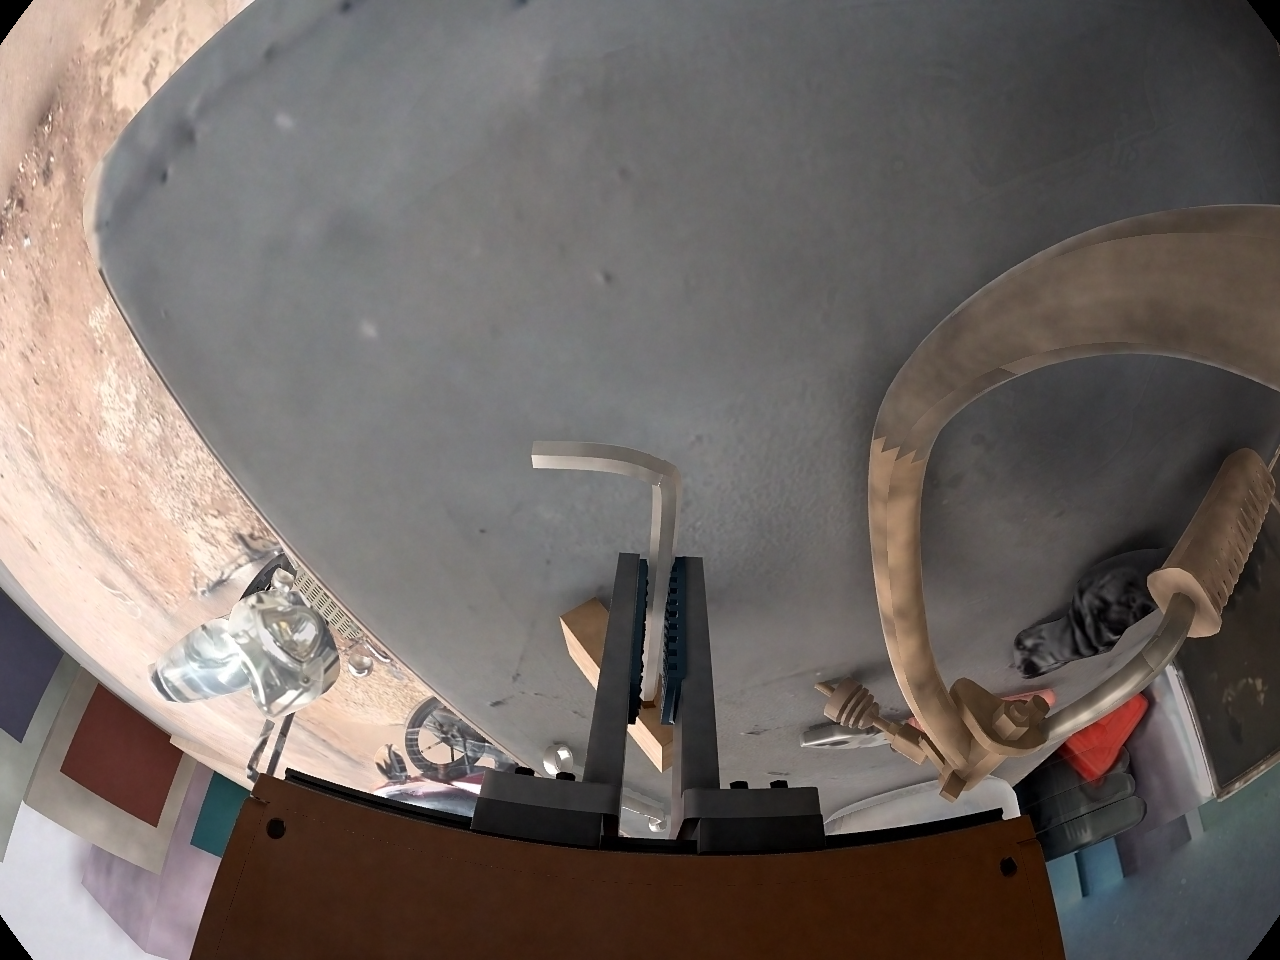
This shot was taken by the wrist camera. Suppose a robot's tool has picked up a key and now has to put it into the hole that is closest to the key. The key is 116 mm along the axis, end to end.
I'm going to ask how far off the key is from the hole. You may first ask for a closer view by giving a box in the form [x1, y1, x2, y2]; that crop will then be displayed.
[610, 640, 710, 740]
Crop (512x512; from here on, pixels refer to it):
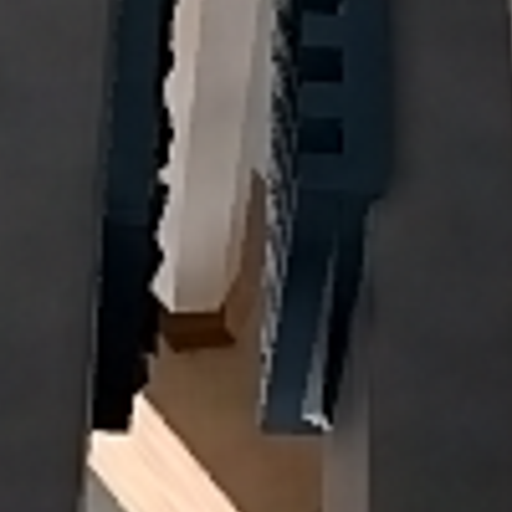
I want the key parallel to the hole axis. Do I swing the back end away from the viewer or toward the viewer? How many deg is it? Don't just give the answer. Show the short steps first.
If it were straight, the key would be seen about 25° from end-on
It's seen about 28° from end-on
Its back end leans 28 - 25 = 3° away from the viewer, so its leading end points toward the viewer
Final answer: toward, 3°
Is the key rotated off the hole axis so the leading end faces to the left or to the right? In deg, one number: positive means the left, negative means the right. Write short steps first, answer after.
Leading end at (191, 275)
30 mm back along its center line: (210, 66)
If it were straight, that would be at (182, 86)
The difference has a component of 28.8 px to the right
At about 15.01 px/mm, that's 28.8 / 15.01 = 1.9 mm
Its back end leans asin(1.9 / 30) = 4° that way, so its leading end points to the left
Final answer: 4
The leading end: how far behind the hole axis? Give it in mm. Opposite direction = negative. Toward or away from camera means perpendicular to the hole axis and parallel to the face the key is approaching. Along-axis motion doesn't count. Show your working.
Leading end at (191, 275), hole at (199, 303)
Gap along the axis ≈ 5.7 mm
Pushed straight in, it lands at (193, 306)
Its miss has a component of 3.1 px toward the viewer
Scale that way ≈ 11.45 px/mm
Offset = 3.1 / 11.45 = 0.3 mm
Final answer: -0.3
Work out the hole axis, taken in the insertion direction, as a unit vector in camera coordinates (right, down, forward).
[0.03, 0.75, 0.67]
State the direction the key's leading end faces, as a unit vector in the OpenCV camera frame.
[-0.03, 0.78, 0.63]
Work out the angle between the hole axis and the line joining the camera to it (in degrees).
25°
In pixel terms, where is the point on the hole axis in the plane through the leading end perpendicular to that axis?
(198, 272)
